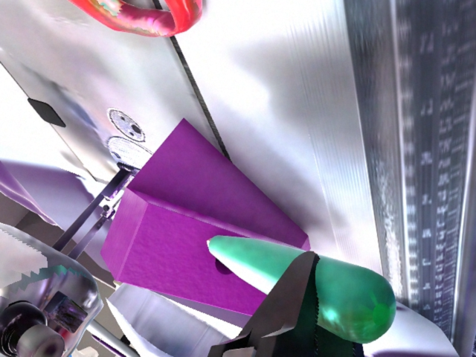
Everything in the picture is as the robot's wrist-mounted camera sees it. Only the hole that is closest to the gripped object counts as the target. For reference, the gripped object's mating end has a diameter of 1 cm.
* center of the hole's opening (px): (228,261)
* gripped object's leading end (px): (207,241)
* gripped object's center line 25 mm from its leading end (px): (236,253)
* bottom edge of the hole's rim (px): (228,274)
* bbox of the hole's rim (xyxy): [215, 247, 240, 274]
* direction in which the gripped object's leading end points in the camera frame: [-0.47, -0.06, 0.88]
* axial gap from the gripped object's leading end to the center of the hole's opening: 2.3 mm
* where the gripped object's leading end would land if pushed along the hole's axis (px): (205,240)
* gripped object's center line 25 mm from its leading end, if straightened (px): (232,258)

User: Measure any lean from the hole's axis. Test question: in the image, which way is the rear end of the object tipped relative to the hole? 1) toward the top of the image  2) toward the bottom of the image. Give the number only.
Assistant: 1

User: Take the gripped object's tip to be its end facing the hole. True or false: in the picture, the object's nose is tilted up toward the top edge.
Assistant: False

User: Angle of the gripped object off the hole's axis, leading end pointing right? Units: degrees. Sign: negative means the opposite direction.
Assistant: -4

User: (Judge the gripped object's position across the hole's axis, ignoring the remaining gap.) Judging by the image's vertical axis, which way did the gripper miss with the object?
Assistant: Up
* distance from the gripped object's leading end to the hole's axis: 14.3 mm
